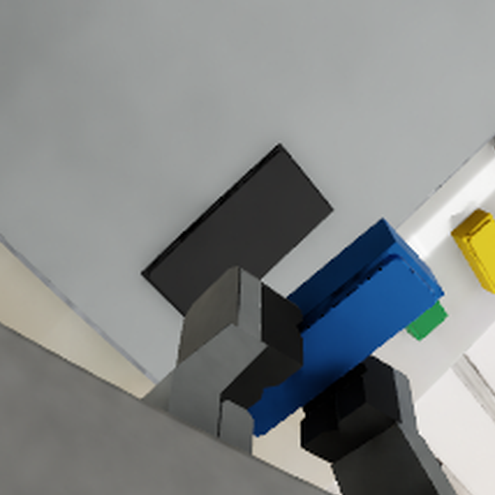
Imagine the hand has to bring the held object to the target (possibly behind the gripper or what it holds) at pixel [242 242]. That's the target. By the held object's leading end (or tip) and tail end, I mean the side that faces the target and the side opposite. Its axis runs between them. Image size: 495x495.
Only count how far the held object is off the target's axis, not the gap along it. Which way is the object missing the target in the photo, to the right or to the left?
It's missing it to the left.
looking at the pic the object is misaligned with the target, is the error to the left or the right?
to the left
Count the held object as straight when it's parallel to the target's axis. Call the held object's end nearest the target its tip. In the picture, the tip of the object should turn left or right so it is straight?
left
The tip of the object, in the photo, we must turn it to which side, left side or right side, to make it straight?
left
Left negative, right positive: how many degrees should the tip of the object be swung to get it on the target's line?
-12.4°
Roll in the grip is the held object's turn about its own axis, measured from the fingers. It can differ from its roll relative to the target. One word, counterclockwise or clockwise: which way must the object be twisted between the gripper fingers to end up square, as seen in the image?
counterclockwise
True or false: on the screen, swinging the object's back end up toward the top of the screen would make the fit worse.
False
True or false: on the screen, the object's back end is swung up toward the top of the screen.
False
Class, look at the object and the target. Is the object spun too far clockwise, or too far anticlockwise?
anticlockwise
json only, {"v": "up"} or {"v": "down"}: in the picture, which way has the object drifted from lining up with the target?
{"v": "up"}
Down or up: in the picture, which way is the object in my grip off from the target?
up
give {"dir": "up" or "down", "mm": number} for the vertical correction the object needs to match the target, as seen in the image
{"dir": "down", "mm": 10.9}
